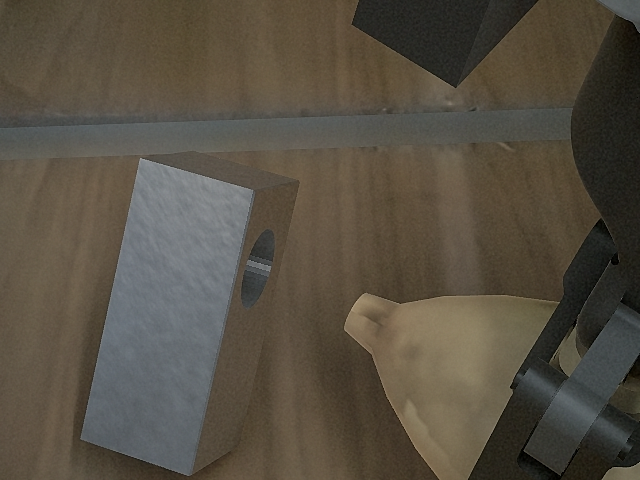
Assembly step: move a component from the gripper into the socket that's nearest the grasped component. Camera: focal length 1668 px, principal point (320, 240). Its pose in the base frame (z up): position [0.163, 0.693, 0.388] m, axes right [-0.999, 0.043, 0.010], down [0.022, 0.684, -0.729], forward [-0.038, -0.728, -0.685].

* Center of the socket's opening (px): (258, 268)
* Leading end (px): (353, 310)
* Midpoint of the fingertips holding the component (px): (554, 468)
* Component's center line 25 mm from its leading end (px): (430, 354)
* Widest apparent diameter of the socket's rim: 83 px
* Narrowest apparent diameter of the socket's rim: 25 px
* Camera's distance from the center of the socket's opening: 47.0 cm
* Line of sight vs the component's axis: 75 deg
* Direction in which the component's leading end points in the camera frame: [-0.83, -0.47, 0.29]
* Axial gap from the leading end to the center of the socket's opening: 30.2 mm
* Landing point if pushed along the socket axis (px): (253, 280)
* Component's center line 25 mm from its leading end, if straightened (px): (438, 335)
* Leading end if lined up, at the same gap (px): (357, 298)
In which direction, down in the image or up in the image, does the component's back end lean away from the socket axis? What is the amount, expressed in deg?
13 deg down
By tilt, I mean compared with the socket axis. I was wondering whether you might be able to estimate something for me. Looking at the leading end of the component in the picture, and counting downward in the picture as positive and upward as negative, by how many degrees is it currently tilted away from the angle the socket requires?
-13°
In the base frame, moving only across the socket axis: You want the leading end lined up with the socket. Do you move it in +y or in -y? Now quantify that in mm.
3.2 mm -y
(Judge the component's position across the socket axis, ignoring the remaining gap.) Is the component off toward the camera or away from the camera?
toward the camera
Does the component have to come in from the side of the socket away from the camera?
No
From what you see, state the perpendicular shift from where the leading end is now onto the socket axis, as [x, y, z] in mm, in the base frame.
[-1.5, -3.2, 1.2]
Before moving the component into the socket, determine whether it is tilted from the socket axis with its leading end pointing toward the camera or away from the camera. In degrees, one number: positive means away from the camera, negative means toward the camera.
1
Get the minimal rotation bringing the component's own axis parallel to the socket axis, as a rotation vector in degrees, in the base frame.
[3, 7, 10]
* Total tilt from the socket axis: 13 deg
